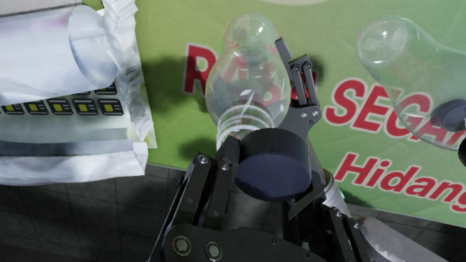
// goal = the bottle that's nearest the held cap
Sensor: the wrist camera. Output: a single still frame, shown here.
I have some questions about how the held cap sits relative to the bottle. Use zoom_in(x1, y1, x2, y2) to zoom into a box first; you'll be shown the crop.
zoom_in(160, 30, 370, 240)
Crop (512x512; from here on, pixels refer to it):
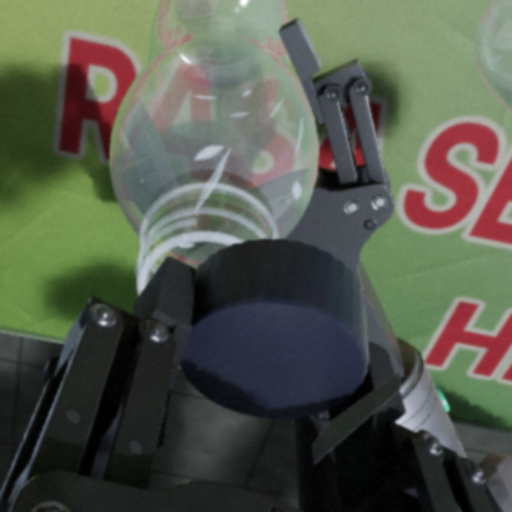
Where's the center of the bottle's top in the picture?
(205, 292)
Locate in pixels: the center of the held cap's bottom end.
(273, 304)
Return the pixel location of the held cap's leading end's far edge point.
(270, 360)
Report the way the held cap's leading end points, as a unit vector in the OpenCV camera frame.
[0.15, -0.66, 0.74]
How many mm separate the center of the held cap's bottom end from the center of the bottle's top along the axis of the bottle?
5.3 mm
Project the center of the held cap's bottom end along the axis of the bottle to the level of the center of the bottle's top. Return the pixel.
(272, 290)
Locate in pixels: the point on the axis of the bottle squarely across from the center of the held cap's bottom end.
(204, 306)
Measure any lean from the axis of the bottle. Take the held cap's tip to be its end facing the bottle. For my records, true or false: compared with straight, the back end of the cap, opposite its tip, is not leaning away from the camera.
False
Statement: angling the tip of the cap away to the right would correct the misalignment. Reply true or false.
false
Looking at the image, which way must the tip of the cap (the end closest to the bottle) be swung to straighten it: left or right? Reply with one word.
left
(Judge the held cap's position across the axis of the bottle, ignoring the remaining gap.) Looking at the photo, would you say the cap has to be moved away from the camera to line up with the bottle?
Yes
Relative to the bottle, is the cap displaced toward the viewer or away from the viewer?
Toward the viewer
